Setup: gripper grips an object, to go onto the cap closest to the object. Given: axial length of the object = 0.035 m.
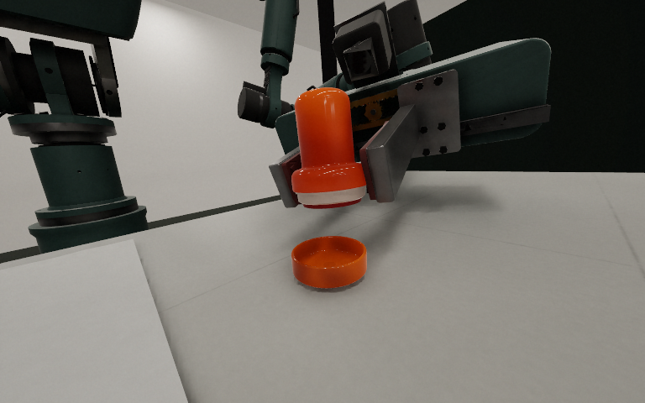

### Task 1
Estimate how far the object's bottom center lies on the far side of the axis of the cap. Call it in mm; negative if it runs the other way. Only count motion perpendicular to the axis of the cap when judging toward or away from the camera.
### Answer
5.2

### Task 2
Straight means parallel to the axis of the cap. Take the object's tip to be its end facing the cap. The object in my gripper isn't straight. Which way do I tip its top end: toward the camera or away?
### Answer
Toward the camera.

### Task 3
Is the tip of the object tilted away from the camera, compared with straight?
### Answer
No
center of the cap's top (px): [328, 249]
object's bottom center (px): [332, 202]
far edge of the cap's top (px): [328, 235]
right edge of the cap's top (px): [366, 246]

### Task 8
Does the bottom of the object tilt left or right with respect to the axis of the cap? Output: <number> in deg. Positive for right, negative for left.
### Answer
2

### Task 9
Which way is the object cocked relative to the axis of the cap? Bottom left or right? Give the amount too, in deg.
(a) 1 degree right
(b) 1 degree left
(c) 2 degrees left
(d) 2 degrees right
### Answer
d
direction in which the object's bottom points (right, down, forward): [0.11, 0.98, 0.17]
